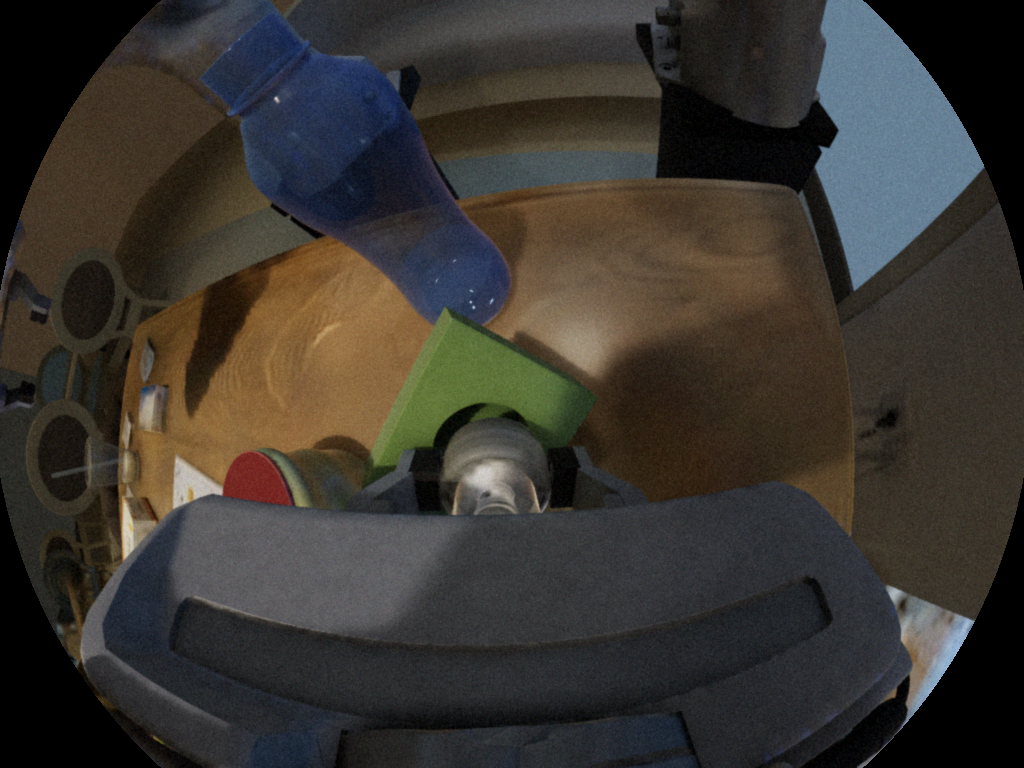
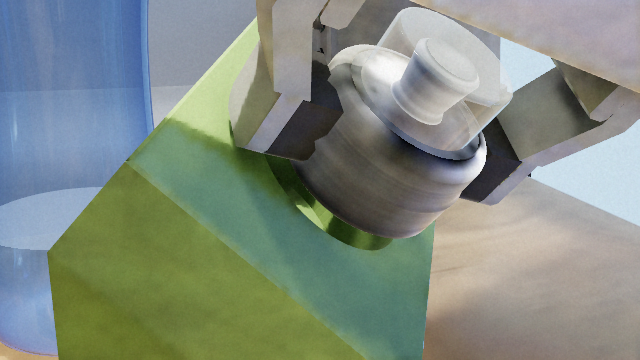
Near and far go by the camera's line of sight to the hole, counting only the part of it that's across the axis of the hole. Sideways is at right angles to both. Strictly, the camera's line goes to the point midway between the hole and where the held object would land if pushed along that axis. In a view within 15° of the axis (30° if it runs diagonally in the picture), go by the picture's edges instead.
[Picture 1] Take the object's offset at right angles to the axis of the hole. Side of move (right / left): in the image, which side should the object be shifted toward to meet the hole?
Left
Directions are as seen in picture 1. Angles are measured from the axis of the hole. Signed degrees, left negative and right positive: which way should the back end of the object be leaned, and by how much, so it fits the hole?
+11°
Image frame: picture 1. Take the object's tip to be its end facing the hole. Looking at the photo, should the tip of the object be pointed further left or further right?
It should be pointed further left.
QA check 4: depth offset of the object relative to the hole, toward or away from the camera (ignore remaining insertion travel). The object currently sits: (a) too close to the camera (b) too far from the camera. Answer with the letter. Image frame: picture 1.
b
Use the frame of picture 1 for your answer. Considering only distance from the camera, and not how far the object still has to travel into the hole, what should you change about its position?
Move it closer to the camera
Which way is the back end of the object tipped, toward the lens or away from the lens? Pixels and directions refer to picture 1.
Toward the lens
